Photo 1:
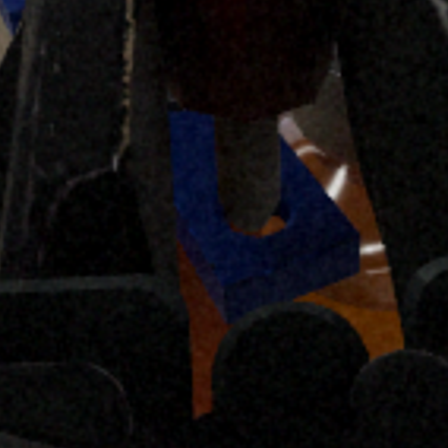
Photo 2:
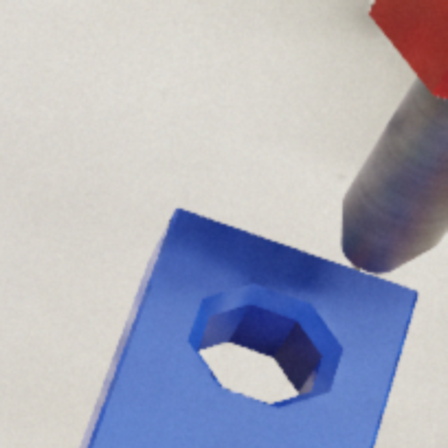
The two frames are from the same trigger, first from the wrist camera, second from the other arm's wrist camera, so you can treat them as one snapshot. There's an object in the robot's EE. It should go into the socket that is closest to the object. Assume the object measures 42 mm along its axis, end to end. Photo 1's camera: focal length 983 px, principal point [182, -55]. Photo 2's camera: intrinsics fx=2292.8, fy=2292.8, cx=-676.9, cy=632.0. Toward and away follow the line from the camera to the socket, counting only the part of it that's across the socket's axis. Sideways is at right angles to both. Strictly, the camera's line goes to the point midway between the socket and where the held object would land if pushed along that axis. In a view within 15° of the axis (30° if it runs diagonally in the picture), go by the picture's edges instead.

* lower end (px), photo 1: [250, 219]
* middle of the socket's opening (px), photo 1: [256, 205]
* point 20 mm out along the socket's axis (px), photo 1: [251, 74]
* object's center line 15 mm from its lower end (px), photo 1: [246, 117]
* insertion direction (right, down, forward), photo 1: [0.06, 0.87, 0.49]
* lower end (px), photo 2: [369, 253]
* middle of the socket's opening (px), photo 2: [265, 344]
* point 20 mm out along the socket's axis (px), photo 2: [382, 152]
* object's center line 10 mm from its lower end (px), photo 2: [432, 154]
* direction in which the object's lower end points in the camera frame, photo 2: [-0.02, 0.51, 0.86]
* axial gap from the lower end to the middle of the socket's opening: 5.1 mm
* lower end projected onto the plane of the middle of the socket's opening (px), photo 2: [340, 299]
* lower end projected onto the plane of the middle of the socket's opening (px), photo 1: [251, 251]
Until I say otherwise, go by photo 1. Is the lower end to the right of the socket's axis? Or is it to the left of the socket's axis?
left
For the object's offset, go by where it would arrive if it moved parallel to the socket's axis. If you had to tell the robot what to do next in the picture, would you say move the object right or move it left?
I'd say move it right.
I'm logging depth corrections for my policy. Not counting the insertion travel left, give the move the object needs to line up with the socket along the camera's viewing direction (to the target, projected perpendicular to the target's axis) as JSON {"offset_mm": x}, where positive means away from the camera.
{"offset_mm": 7.5}
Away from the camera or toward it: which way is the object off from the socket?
toward
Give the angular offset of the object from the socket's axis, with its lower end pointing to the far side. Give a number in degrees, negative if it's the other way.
1
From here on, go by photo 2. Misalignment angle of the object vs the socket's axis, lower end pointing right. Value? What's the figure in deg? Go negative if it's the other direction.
0
